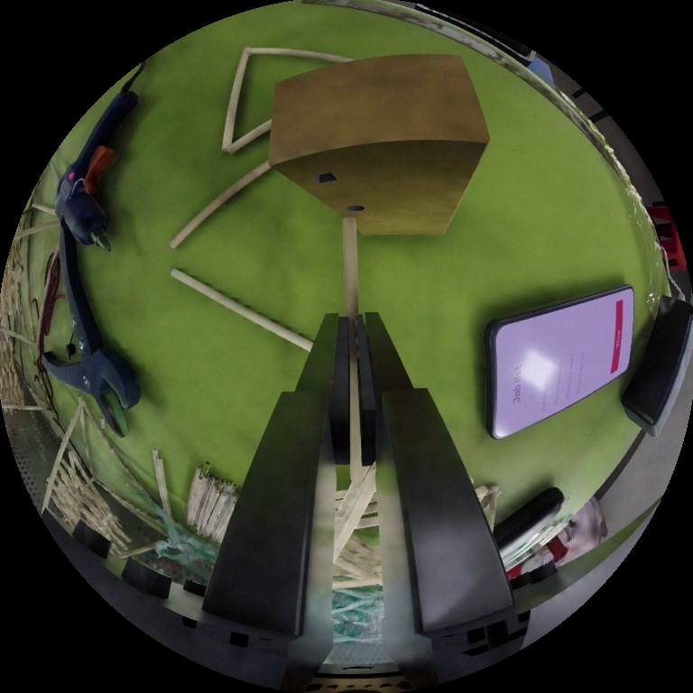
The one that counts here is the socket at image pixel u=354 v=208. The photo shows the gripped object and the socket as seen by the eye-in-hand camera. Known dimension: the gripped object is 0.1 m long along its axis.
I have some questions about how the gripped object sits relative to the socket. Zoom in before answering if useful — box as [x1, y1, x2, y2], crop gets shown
[260, 160, 410, 310]
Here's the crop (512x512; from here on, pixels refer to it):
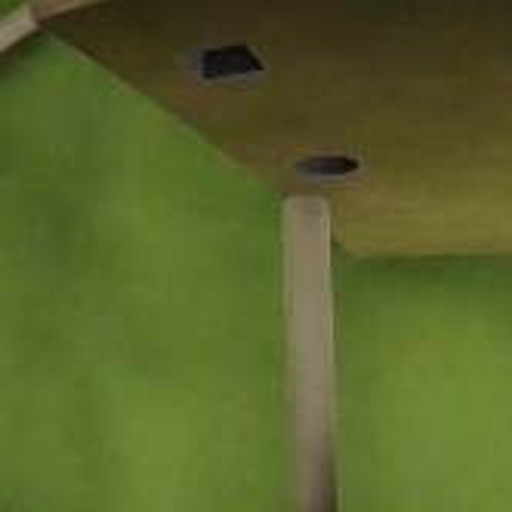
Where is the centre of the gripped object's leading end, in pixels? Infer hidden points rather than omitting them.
(304, 198)
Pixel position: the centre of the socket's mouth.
(324, 166)
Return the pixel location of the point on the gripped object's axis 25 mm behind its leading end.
(313, 462)
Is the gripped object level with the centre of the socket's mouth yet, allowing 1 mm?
Yes
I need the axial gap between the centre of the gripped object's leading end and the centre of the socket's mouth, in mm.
0 mm
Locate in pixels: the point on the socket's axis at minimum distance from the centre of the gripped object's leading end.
(324, 168)
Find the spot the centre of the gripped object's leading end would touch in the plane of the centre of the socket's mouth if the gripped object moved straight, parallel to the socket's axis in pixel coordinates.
(304, 196)
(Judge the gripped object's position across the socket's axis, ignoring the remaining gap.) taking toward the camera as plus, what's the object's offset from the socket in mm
-10 mm
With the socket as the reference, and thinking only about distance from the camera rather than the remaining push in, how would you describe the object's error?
Further from the camera than the target
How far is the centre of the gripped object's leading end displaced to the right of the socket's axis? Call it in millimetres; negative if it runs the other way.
-2
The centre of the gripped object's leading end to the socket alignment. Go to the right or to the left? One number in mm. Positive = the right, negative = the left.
2
